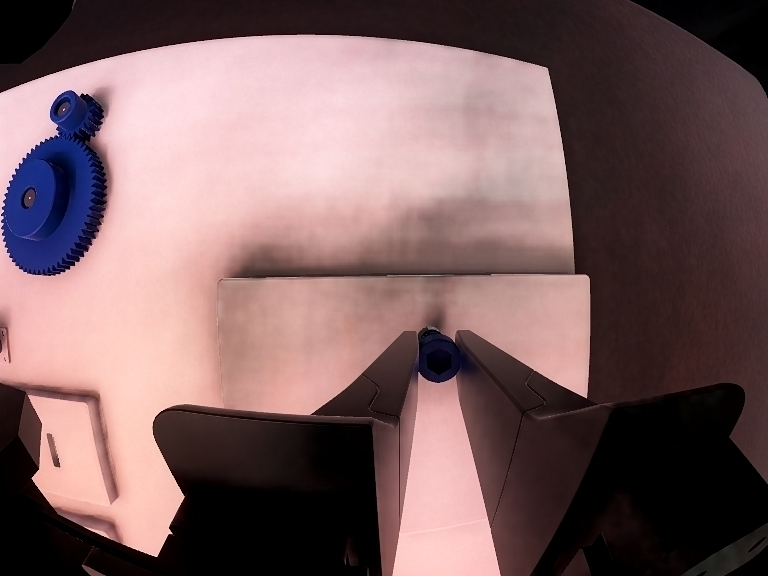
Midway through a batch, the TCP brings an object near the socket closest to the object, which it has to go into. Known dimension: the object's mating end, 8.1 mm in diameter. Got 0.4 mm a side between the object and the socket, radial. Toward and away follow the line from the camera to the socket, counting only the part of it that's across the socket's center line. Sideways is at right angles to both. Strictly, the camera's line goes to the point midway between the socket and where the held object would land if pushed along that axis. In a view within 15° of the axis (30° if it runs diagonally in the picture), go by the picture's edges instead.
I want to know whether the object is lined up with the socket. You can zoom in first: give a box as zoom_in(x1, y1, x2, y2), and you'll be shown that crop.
zoom_in(380, 290, 480, 390)
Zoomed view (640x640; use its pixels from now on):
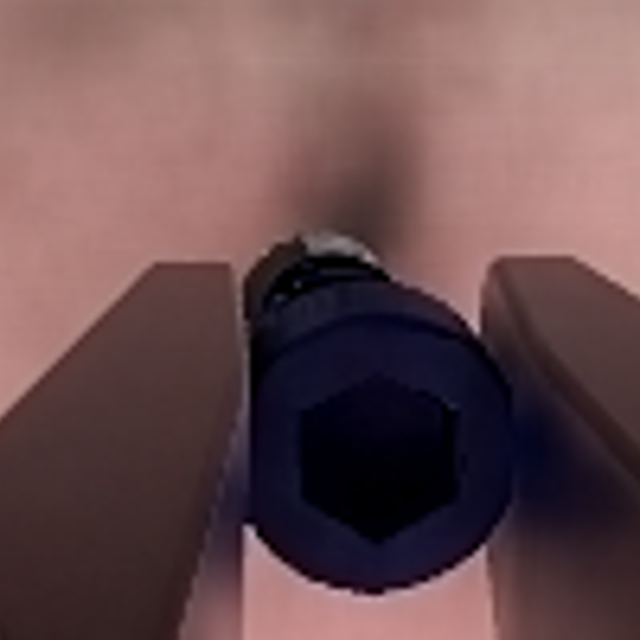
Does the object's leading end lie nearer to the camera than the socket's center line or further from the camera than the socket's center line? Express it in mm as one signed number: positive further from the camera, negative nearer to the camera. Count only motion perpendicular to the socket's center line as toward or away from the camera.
0
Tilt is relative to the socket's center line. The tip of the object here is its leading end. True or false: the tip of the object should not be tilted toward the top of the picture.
True
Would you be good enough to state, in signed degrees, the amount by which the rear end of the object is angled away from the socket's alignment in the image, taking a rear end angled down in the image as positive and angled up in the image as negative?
+9.2°
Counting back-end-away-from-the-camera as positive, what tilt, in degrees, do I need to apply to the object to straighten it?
10.4 degrees
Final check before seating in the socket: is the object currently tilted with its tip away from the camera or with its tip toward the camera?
It is tilted with its tip 10.4° away from the camera.
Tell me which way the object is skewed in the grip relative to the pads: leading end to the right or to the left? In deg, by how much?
Right, 0.5 degrees
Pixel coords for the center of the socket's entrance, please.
(315, 314)
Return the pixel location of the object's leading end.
(331, 322)
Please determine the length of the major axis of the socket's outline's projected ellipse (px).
161 px
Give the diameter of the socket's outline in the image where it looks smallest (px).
151 px
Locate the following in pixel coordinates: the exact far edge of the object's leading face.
(399, 352)
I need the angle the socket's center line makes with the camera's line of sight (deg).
18.2 degrees
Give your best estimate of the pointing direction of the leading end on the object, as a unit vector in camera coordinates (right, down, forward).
[0.06, -0.06, 1.00]
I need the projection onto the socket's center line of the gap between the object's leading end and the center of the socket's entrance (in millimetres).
3 mm
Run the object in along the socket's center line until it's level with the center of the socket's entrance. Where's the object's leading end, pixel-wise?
(313, 315)
